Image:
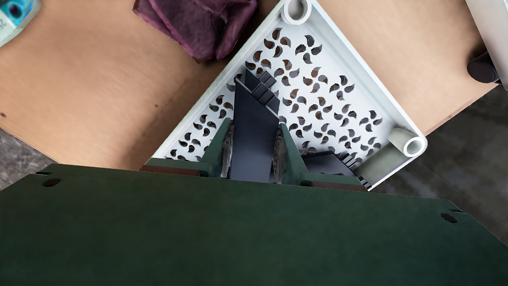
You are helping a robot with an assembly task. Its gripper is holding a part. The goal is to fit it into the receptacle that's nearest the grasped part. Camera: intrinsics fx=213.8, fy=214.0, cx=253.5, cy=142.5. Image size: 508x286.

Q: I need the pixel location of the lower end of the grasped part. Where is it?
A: (247,198)
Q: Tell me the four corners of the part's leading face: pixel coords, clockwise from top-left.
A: (246,66), (377,190), (247,270), (125,206)
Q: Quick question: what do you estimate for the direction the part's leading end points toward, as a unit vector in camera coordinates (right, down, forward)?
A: [0.01, -0.50, 0.86]
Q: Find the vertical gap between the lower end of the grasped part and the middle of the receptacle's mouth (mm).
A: 11.2 mm
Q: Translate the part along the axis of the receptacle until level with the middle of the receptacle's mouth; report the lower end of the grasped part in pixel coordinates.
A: (247,191)
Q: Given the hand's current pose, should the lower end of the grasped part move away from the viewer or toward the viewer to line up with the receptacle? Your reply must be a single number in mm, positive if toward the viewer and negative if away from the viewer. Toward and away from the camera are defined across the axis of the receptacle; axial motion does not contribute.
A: 1.6
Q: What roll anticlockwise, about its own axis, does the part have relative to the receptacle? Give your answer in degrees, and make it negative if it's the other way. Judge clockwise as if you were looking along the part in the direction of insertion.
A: 0
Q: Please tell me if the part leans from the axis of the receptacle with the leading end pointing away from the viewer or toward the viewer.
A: Toward
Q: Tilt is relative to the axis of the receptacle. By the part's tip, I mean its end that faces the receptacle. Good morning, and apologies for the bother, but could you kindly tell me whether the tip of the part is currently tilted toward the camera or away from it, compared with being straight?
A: Toward
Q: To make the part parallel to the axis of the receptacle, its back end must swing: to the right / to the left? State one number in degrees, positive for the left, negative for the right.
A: -1
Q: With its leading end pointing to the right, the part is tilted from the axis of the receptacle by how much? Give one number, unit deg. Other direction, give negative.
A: 1
